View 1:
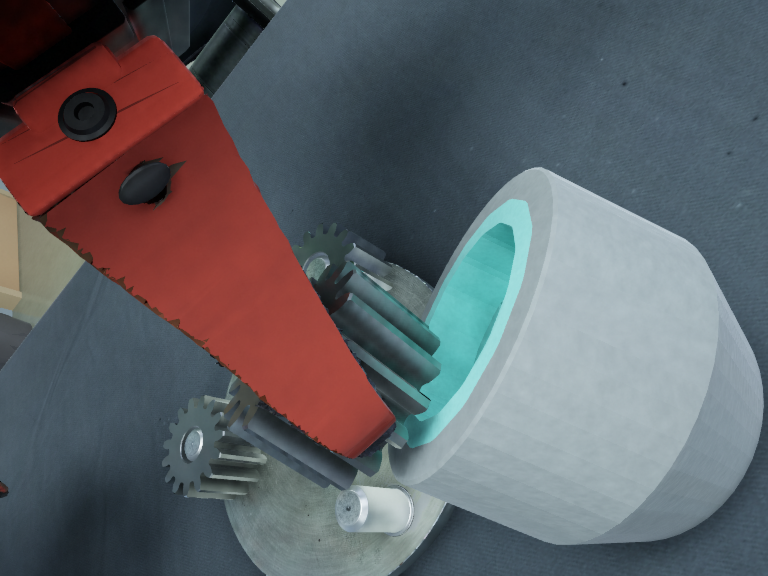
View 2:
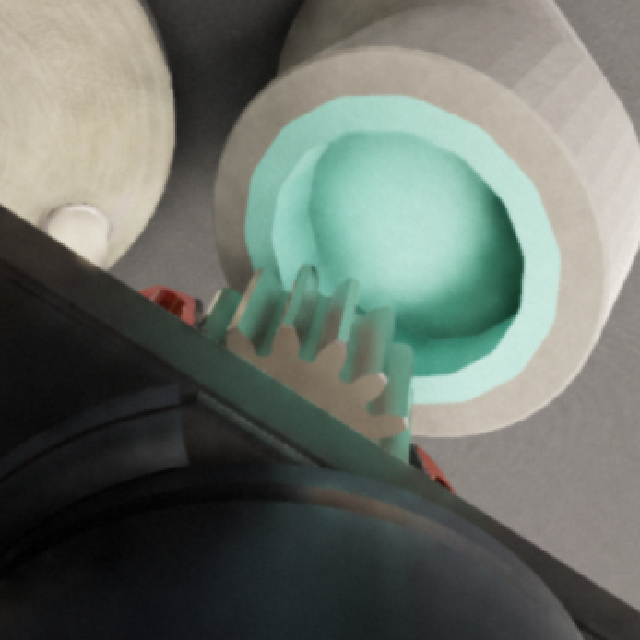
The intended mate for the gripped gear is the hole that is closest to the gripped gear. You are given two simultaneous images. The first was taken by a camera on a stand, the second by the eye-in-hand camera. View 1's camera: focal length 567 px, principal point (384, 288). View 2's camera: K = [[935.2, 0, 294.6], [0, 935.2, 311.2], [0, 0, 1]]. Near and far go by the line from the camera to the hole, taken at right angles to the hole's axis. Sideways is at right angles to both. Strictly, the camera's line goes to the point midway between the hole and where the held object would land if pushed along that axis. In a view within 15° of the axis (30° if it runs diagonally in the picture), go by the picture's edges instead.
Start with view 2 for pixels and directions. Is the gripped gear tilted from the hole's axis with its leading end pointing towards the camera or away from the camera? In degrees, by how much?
Away, 16 degrees

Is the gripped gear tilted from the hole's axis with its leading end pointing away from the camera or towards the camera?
Away
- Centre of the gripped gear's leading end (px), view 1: (374, 402)
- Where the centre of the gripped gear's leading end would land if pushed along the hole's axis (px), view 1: (412, 418)

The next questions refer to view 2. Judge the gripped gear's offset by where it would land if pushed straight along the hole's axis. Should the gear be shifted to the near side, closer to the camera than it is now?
Yes
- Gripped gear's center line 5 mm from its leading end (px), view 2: (297, 380)
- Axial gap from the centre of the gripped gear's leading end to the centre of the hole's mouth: 10 mm
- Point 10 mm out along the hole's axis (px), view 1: (418, 301)
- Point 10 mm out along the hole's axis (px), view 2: (368, 284)
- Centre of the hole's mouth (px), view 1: (457, 319)
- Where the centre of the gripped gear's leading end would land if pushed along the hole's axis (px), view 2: (323, 343)
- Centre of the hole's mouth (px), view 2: (390, 260)

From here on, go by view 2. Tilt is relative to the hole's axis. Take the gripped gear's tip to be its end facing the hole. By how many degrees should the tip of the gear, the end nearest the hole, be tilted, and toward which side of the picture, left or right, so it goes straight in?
13° to the right
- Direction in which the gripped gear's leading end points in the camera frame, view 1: [0.72, 0.59, 0.36]
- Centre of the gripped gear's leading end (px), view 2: (301, 367)
